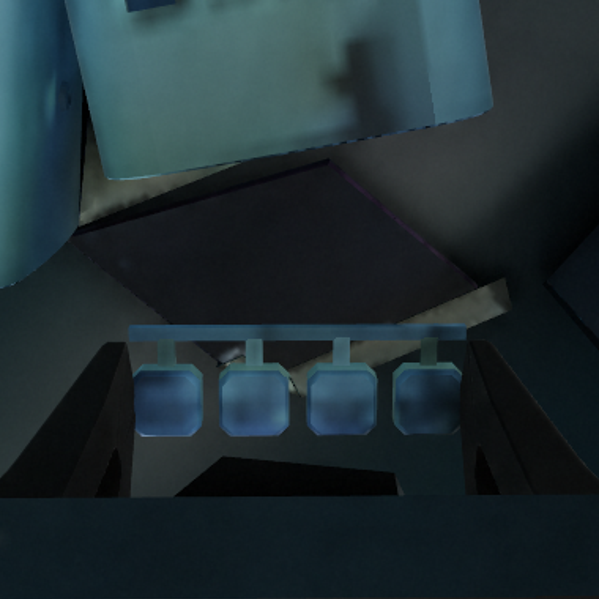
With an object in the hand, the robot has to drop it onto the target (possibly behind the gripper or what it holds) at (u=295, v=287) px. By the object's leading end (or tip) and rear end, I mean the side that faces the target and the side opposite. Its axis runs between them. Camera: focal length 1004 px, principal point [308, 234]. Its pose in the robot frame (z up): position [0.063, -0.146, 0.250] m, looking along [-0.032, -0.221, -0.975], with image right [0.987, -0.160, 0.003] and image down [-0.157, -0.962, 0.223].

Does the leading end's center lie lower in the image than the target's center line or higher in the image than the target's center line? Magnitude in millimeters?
higher, 14 mm
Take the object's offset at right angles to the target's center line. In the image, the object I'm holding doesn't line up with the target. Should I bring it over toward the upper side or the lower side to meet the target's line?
lower
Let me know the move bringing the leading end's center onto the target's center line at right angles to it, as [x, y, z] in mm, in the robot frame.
[-3.5, -13.5, 0.0]
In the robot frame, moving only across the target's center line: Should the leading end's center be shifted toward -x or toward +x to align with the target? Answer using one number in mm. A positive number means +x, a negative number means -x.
-3
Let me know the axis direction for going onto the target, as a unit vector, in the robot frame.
[0.00, 0.00, -1.00]
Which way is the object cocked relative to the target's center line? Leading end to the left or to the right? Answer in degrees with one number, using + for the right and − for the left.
-1
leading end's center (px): [297, 376]
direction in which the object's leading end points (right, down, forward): [-0.02, -0.19, 0.98]
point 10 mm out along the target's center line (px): [295, 298]
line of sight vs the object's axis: 19°
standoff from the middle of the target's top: 99 mm
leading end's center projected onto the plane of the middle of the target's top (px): [300, 233]
